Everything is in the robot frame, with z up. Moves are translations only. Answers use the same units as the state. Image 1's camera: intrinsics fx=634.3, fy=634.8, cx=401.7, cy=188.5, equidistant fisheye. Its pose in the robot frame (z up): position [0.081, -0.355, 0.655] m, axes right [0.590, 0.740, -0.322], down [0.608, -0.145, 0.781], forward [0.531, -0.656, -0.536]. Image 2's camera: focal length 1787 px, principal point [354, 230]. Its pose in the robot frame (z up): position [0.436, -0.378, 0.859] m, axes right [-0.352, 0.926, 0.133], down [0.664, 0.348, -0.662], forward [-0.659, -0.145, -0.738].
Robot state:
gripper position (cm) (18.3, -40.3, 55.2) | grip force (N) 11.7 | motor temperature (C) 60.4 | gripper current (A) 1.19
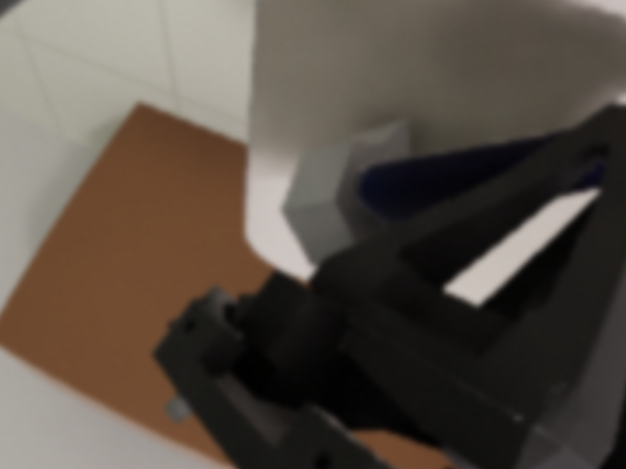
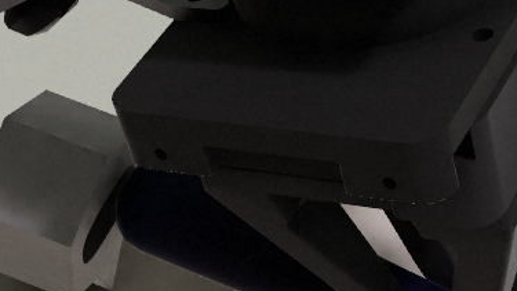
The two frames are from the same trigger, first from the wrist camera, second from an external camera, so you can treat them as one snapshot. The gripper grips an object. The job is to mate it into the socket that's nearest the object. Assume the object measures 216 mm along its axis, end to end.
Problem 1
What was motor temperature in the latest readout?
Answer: 60.4 C

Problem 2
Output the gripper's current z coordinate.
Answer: 55.2
